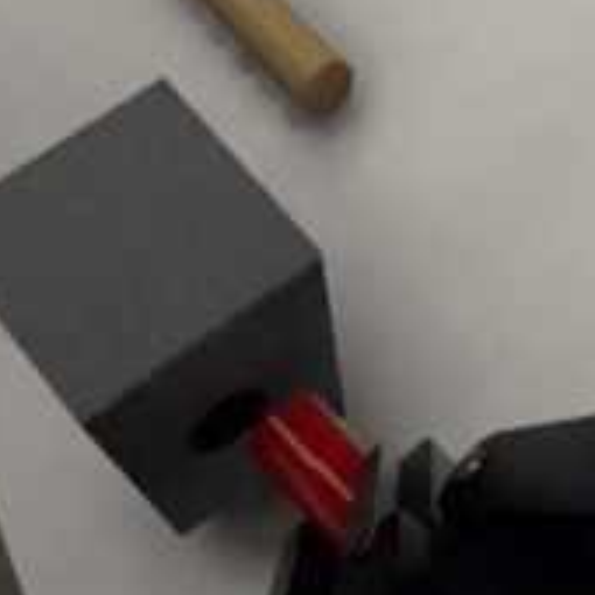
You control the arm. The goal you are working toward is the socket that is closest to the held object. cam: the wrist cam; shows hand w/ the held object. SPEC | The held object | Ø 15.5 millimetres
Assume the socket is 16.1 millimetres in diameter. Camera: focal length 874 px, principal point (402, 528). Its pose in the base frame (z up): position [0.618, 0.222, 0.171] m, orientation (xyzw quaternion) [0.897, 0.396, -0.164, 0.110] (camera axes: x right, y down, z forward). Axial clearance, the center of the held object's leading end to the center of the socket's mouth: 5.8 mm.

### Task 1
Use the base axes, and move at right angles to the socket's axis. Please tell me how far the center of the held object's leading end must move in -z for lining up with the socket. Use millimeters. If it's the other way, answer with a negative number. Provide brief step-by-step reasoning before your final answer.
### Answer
Move right ≈ -7.3 mm, along [0.00, 0.92, -0.38]
Move away from the camera ≈ -2.2 mm, along [0.00, -0.38, -0.92]
z: -7.3 × -0.38 + -2.2 × -0.92 = 4.8 mm
=> -4.8

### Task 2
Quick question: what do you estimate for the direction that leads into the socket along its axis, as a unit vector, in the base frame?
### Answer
[-1.00, 0.00, 0.00]

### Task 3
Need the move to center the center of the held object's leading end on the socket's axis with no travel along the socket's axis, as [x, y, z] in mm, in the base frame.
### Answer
[0.0, -5.9, 4.8]

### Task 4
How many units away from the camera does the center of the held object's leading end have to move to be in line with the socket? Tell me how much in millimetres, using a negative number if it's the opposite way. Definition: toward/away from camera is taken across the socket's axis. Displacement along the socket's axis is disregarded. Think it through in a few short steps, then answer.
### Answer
Leading end at (283, 423), socket at (228, 421)
Gap along the axis ≈ 5.8 mm
Pushed straight in, it lands at (263, 399)
Its miss has a component of 5.2 px away from the camera
Scale that way ≈ 2.39 px/mm
Offset = 5.2 / 2.39 = 2.2 mm
=> -2.2

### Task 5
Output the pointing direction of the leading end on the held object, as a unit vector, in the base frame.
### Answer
[-1.00, 0.01, 0.05]

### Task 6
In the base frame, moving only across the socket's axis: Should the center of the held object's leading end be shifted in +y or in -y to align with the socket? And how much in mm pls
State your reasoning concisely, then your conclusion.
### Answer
Move right ≈ -7.3 mm, along [0.00, 0.92, -0.38]
Move away from the camera ≈ -2.2 mm, along [0.00, -0.38, -0.92]
y: -7.3 × 0.92 + -2.2 × -0.38 = -5.9 mm
=> -y, 5.9 mm
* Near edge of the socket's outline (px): (213, 406)
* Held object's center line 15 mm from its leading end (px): (336, 486)
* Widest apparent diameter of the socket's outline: 92 px
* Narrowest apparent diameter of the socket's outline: 39 px
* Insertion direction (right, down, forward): [-0.63, -0.75, 0.21]
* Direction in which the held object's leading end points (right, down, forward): [-0.64, -0.75, 0.16]
